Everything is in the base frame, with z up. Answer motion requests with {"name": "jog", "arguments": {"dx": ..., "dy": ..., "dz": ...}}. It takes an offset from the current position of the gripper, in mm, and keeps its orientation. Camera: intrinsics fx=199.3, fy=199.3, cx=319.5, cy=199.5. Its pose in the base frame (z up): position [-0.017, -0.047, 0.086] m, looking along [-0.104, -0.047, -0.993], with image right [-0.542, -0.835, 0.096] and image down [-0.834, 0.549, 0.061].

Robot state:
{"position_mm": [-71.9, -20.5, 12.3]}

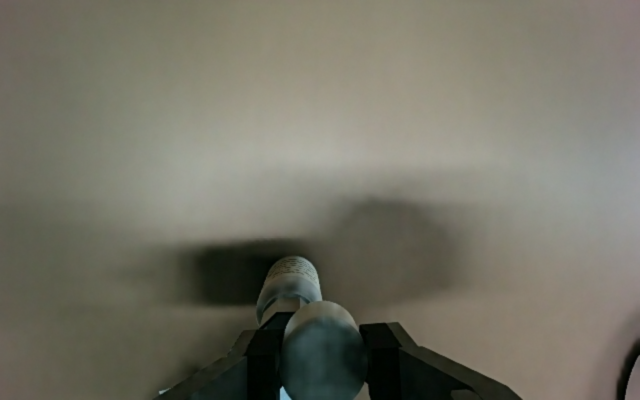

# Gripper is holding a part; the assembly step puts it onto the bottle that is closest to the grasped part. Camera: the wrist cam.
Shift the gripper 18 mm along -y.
{"name": "jog", "arguments": {"dx": 0.0, "dy": -18.0, "dz": 0.0}}
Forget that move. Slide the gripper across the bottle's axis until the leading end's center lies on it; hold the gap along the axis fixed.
{"name": "jog", "arguments": {"dx": 6.4, "dy": 11.8, "dz": 0.0}}
